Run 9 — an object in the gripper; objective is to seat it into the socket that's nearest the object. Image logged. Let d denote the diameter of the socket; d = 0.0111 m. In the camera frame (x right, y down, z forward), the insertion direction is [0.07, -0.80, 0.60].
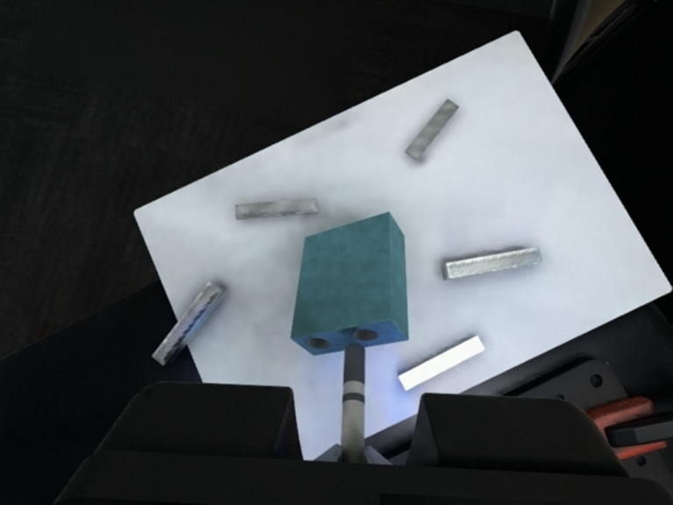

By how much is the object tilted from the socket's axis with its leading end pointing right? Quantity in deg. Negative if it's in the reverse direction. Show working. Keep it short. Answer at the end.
Leading end at (354, 348)
30 mm back along its center line: (353, 414)
If it were straight, that would be at (351, 417)
The difference has a component of 1.3 px right
At about 2.51 px/mm, that's 1.3 / 2.51 = 0.5 mm
Its rear end leans asin(0.5 / 30) = 1° that way, so its leading end points left
Answer: -1
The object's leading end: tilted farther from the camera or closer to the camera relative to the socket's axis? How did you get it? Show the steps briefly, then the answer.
Leading end at (354, 348)
30 mm back along its center line: (353, 414)
If it were straight, that would be at (351, 417)
The difference has a component of 3.0 px closer to the camera
At about 0.72 px/mm, that's 3.0 / 0.72 = 4.2 mm
Its rear end leans asin(4.2 / 30) = 8° that way, so its leading end points farther from the camera
Answer: Farther
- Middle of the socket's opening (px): (365, 335)
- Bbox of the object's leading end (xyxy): [344, 342, 365, 353]
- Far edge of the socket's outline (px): (365, 340)
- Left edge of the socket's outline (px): (353, 334)
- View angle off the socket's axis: 64 degrees
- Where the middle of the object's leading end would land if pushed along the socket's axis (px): (355, 334)
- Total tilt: 8 degrees
